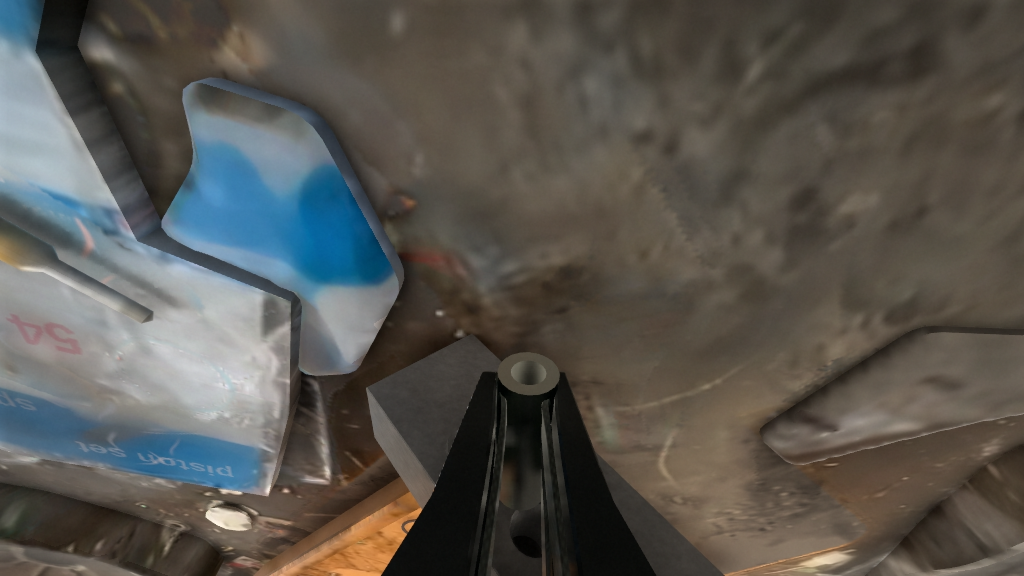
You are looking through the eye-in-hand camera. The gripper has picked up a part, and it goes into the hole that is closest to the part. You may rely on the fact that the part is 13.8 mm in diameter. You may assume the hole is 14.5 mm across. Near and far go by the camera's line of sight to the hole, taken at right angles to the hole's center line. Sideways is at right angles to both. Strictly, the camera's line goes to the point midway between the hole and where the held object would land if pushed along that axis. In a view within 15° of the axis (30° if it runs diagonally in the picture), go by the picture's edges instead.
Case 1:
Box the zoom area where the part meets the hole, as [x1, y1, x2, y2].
[390, 300, 650, 560]
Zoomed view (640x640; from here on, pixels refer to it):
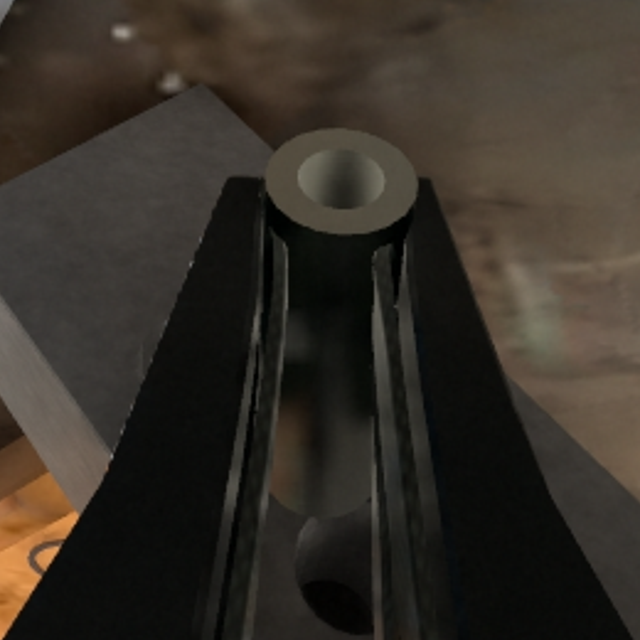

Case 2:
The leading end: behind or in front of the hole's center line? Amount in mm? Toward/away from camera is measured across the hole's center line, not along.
3.0 mm behind

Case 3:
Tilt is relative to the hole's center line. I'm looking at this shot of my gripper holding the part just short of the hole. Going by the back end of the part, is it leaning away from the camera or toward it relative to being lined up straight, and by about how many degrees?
Away from the camera, 5°

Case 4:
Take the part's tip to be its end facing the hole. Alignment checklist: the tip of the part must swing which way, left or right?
left

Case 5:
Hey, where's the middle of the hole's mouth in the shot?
(355,563)

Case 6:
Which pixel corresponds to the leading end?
(320,457)

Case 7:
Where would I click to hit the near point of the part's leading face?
(299,514)

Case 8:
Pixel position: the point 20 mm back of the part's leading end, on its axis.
(329,339)

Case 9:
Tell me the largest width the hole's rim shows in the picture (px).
137

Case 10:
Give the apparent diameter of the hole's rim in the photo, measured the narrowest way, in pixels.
119

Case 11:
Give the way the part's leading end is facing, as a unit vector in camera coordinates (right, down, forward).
[-0.03, 0.86, 0.51]

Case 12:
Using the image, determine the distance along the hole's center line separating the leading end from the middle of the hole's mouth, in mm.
14.4

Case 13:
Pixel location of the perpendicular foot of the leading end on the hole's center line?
(375,510)

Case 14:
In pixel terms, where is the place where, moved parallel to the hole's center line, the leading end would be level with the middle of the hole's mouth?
(305,513)

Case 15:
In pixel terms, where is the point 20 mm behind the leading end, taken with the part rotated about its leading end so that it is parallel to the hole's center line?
(346,363)
